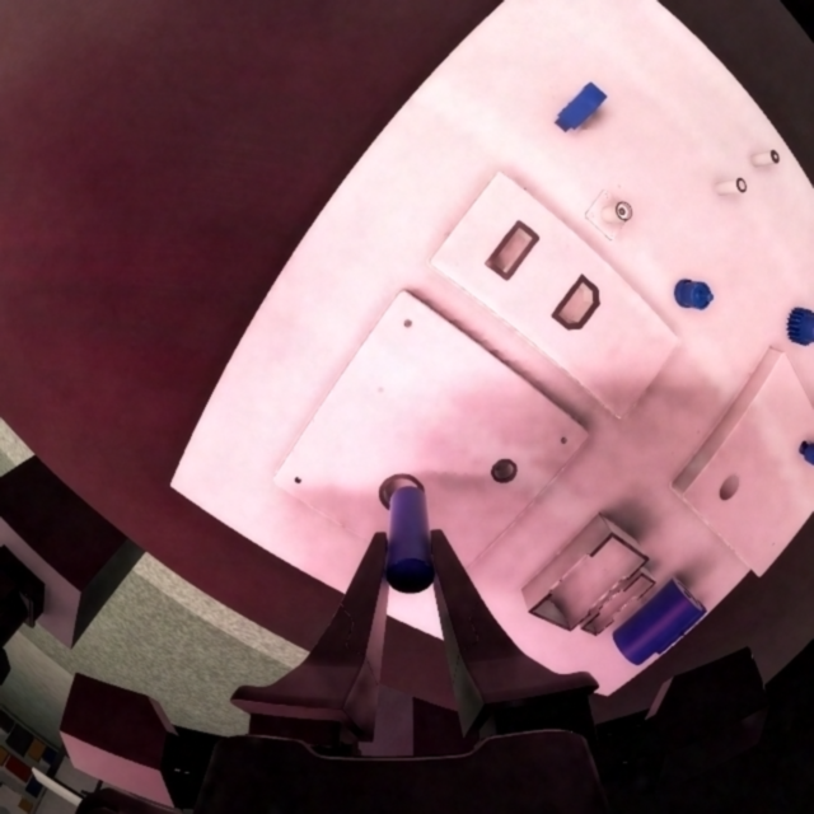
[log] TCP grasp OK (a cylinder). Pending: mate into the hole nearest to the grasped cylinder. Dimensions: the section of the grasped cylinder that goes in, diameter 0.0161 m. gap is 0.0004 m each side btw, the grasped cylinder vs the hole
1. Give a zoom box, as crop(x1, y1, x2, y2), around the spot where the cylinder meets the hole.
crop(320, 420, 500, 600)
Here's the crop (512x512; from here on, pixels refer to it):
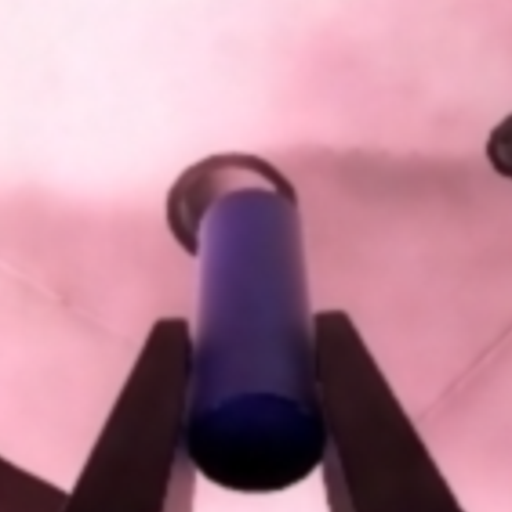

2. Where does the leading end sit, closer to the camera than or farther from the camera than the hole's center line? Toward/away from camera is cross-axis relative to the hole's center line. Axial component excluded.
closer

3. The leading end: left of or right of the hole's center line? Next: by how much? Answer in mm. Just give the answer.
3.3 mm right

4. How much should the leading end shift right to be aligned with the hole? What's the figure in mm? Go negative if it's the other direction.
-3.3

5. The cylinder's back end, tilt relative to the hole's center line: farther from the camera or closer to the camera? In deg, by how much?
1° closer
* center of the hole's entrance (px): (232, 212)
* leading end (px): (252, 232)
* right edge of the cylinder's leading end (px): (305, 232)
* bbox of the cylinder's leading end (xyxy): [199, 186, 305, 276]
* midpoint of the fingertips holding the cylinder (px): (241, 336)
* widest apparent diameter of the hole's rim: 103 px
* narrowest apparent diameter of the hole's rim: 87 px
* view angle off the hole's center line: 31°
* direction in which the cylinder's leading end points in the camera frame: [0.00, -0.30, 0.95]
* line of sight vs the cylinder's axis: 31°
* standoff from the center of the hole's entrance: 16.8 mm
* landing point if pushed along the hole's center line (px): (252, 179)
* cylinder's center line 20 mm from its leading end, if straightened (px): (252, 307)
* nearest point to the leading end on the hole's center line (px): (230, 266)
